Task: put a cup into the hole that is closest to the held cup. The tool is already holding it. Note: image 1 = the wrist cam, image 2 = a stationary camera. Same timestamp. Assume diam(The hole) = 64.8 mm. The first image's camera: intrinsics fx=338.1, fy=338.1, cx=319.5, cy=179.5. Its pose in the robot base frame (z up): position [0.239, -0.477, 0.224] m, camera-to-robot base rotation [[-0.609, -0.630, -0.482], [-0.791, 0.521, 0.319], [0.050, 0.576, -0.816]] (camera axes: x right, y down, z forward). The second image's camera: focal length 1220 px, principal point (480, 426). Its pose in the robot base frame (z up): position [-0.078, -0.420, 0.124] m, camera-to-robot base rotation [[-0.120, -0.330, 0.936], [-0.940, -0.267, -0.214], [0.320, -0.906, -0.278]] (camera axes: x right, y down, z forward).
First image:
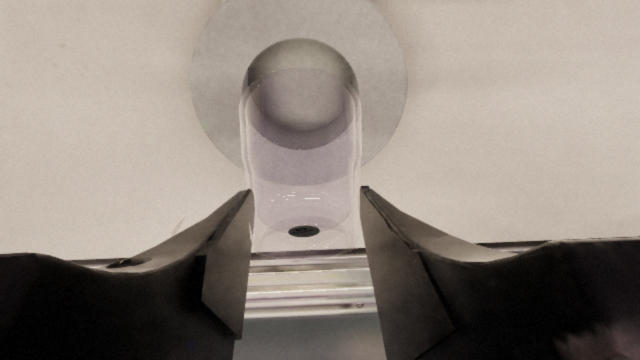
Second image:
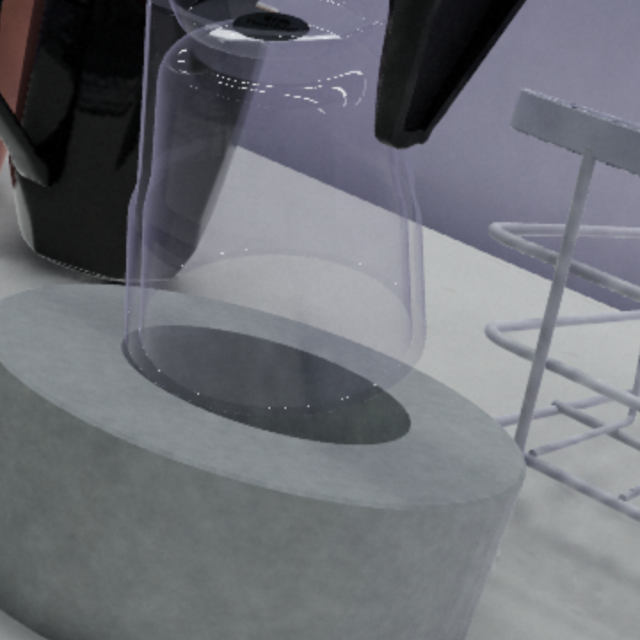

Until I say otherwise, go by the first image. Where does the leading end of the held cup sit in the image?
(300, 114)

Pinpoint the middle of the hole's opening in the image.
(300, 99)

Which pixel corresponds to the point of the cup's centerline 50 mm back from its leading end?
(303, 198)

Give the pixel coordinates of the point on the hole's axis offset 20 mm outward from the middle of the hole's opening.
(301, 114)

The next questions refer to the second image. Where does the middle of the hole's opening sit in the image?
(270, 381)

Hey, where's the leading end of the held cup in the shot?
(278, 324)

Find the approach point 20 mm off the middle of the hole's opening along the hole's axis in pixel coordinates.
(295, 296)

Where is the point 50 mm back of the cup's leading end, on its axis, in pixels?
(277, 106)

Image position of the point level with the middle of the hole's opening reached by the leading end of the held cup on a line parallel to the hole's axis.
(261, 381)

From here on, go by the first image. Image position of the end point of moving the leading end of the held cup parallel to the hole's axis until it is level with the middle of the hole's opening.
(300, 104)

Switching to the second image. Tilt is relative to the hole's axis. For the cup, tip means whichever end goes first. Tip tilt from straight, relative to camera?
20.9° away from the camera.

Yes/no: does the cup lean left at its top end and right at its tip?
yes

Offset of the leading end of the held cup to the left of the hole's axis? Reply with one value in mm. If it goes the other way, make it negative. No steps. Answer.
+1.9

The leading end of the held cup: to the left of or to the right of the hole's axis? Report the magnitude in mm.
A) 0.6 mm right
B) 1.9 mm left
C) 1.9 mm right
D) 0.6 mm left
B

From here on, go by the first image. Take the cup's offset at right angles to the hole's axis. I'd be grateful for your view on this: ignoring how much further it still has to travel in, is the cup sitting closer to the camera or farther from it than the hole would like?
farther
